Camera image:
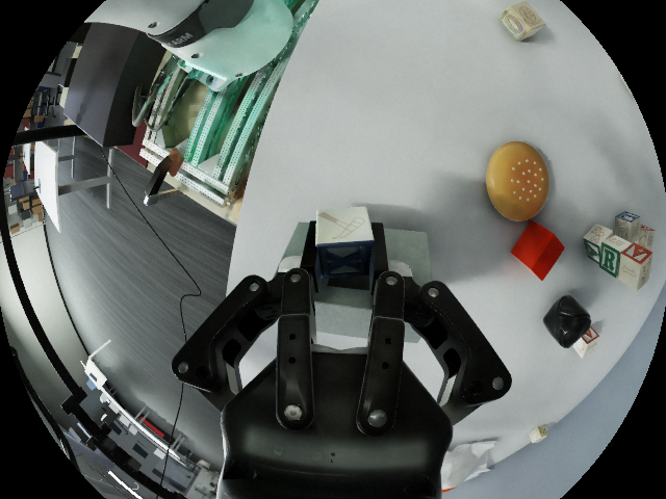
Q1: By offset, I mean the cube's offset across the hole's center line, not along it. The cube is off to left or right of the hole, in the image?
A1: Left
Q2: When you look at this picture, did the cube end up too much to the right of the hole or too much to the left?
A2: left
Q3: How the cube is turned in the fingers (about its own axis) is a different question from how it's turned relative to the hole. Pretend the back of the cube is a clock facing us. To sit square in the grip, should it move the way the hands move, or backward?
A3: It should move the way the hands move, 6.2°.
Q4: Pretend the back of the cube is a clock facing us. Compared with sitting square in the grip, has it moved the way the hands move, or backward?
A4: It has moved backward, 6.2°.
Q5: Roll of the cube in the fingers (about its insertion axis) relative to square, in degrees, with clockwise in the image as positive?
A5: -6.2°
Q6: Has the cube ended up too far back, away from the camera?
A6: Yes
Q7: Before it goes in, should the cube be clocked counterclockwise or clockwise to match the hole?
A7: clockwise
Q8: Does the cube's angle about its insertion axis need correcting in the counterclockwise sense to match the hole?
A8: No.
